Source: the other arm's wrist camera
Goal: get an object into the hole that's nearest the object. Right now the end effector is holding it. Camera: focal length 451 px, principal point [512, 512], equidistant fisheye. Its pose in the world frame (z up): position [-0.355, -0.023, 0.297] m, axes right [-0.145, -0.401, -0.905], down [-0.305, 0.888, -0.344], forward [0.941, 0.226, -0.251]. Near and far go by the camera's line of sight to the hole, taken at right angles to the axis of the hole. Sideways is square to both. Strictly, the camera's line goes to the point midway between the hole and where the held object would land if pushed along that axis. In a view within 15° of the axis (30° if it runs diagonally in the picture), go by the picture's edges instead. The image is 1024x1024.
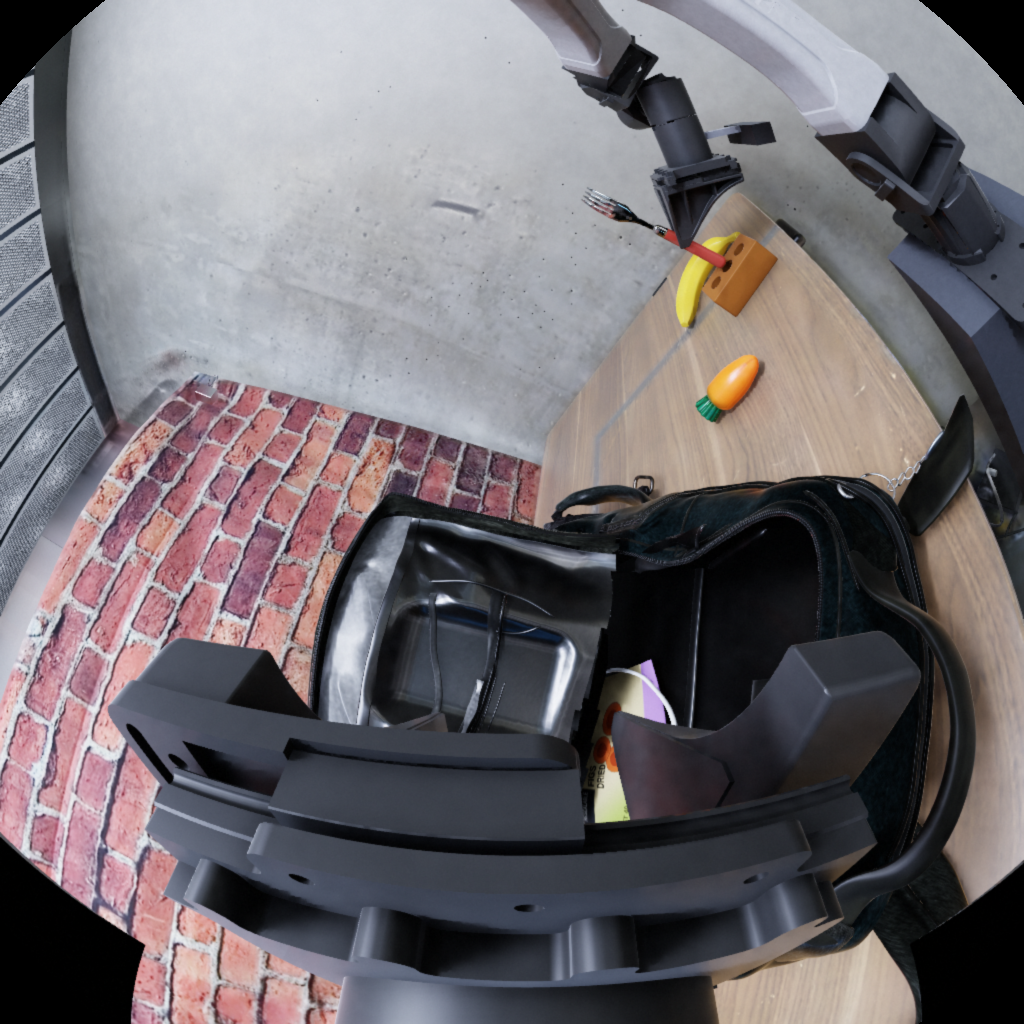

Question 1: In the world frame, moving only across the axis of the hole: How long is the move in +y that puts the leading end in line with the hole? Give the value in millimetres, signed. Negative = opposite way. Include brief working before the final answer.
Move down in the image ≈ -0.4 mm, along [0.49, 0.87, 0.00]
Move away from the camera ≈ -0.5 mm, along [0.87, -0.49, 0.00]
y: -0.4 × 0.87 + -0.5 × -0.49 = -0.1 mm
=> -0.1
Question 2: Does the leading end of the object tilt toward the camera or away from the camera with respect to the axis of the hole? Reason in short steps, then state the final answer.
If it were straight, the object would be seen about 66° from end-on
It's seen about 71° from end-on
Its back end leans 71 - 66 = 5° away from the camera, so its leading end points toward the camera
=> toward
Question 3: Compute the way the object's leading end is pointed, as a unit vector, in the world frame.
[-0.12, -0.05, -0.99]
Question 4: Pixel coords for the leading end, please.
[724, 264]
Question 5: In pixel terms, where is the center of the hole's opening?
[727, 266]
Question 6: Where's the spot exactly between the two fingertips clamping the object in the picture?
[683, 246]
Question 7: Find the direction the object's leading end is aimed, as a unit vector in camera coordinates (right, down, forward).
[0.93, 0.34, 0.13]
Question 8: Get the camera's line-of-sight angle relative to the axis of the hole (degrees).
66°
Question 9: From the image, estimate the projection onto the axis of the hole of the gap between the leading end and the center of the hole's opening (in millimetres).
4.5 mm
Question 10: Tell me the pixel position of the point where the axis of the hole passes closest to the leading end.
[724, 264]
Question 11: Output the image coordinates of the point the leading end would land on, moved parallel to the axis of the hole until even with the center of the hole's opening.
[727, 266]
